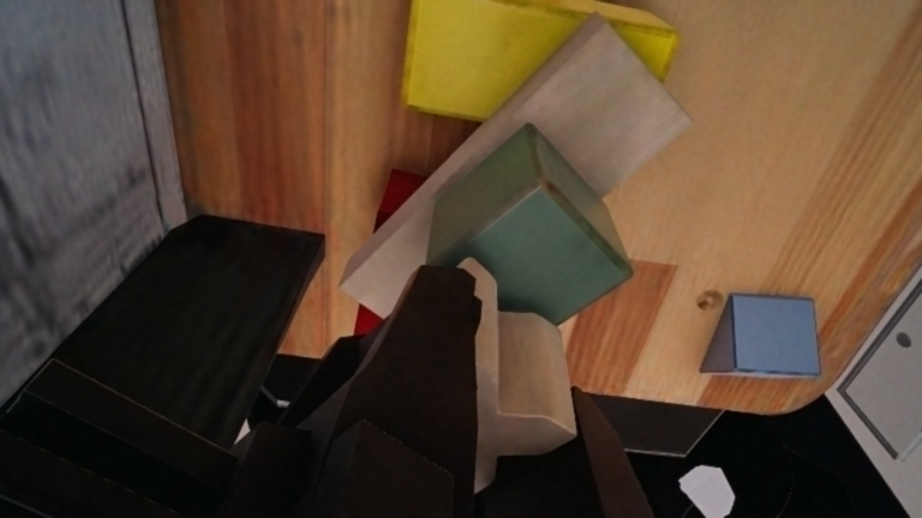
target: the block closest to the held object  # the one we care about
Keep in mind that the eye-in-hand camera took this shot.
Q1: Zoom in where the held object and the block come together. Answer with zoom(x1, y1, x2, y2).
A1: zoom(220, 0, 730, 510)
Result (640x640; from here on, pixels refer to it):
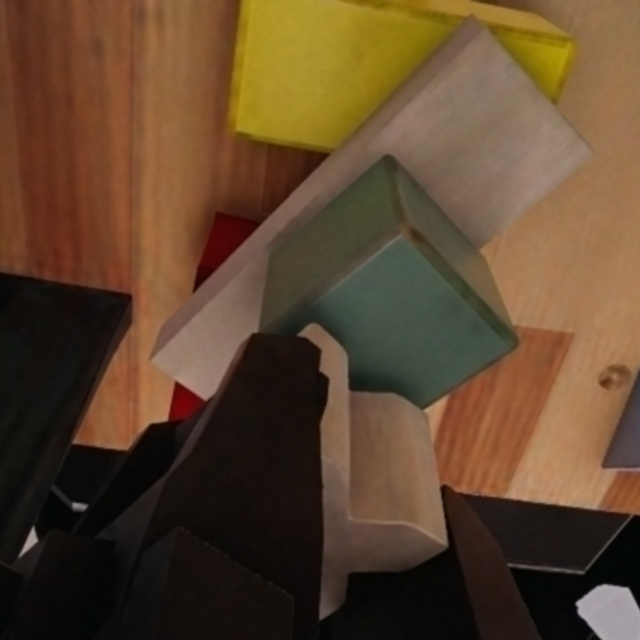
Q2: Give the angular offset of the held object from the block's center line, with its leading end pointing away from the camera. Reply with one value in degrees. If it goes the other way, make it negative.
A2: -1
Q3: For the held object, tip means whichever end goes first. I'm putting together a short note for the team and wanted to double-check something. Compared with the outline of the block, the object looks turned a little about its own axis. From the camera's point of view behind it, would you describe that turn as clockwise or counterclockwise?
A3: Counterclockwise
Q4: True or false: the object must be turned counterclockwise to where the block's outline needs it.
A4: False
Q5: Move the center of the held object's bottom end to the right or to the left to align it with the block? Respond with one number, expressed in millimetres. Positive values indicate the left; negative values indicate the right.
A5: -11.6
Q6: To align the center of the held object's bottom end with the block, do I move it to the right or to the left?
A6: Right
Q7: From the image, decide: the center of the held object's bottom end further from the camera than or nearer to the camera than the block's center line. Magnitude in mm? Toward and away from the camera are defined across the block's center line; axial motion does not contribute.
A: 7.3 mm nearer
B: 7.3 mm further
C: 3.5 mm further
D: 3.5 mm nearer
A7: B
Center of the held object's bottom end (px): (314, 413)
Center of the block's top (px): (388, 345)
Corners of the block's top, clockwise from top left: (252, 342), (404, 219), (525, 348), (374, 446)
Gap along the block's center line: 6.6 mm
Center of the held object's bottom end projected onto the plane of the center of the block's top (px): (315, 386)
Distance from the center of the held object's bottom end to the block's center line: 13.7 mm
